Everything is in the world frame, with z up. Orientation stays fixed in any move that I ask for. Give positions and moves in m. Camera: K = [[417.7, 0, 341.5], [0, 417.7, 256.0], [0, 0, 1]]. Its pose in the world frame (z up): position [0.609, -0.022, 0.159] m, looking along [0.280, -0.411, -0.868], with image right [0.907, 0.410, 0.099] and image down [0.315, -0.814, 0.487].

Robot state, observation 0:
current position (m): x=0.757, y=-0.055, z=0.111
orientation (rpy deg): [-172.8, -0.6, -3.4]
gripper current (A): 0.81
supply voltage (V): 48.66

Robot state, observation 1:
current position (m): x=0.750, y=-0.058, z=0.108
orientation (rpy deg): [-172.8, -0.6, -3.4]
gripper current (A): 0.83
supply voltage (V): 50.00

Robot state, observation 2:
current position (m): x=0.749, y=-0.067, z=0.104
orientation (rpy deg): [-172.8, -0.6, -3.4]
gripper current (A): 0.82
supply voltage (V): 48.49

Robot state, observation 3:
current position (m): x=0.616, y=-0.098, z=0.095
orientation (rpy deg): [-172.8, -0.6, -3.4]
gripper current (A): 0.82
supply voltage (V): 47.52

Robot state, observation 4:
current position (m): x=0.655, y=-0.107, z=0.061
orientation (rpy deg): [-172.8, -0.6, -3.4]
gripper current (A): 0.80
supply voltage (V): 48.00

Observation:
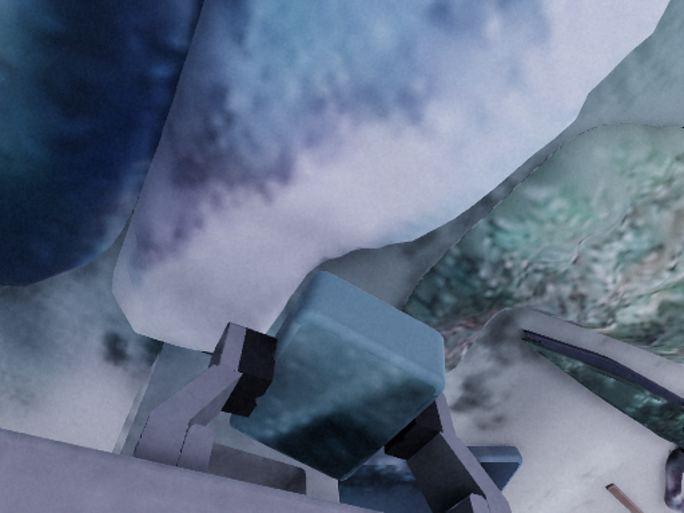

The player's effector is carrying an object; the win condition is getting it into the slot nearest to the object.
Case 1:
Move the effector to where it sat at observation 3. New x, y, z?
x=0.616, y=-0.098, z=0.095
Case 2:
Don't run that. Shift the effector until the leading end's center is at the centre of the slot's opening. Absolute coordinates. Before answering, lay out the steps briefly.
Now at x=0.655, y=-0.107, z=0.061
Move by x=-0.004, y=-0.032, z=0.000
x: 0.655 - 0.004 = 0.651
y: -0.107 - 0.032 = -0.139
z: 0.061 + 0.000 = 0.061
Final answer: x=0.651, y=-0.139, z=0.061
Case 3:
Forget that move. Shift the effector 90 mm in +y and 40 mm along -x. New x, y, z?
x=0.615, y=-0.017, z=0.061
